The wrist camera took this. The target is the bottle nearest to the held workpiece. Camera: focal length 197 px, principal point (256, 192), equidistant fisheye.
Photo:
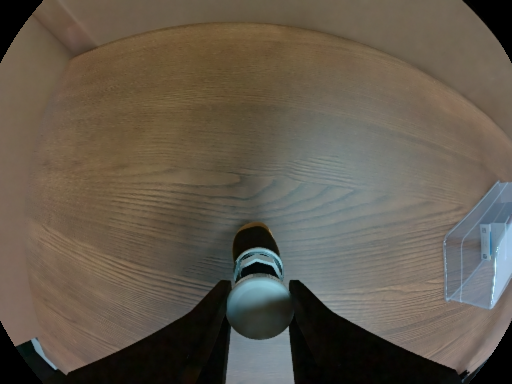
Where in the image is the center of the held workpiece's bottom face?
(259, 302)

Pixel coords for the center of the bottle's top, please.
(258, 281)

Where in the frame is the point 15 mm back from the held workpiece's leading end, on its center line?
(259, 309)

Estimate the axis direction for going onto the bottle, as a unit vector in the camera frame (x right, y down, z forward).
[0.01, 0.09, 1.00]

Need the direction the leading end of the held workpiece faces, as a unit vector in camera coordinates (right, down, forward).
[0.01, 0.33, 0.94]

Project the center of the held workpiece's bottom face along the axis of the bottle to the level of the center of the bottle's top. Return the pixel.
(259, 295)

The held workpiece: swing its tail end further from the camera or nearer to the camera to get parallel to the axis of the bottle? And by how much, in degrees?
Further, 14°

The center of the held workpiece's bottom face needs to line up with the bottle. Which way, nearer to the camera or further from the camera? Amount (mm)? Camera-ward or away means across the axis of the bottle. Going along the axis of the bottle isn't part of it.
Nearer, 8.5 mm

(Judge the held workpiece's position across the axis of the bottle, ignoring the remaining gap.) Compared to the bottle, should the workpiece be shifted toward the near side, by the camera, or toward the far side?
Toward the near side, 8.5 mm.
